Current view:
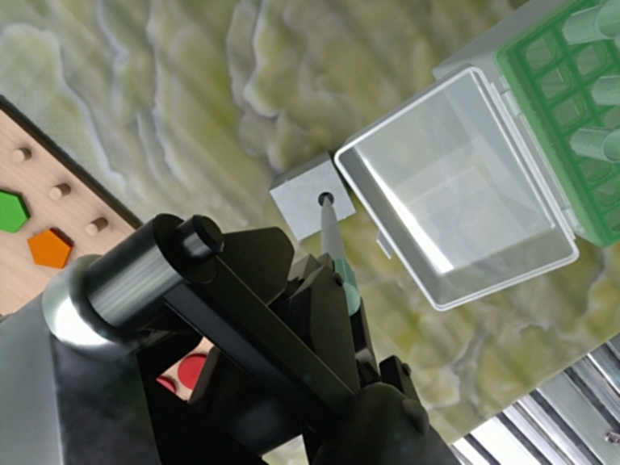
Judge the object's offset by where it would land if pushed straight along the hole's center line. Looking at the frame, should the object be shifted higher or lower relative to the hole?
Lower
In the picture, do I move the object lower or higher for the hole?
Move it lower in the picture.
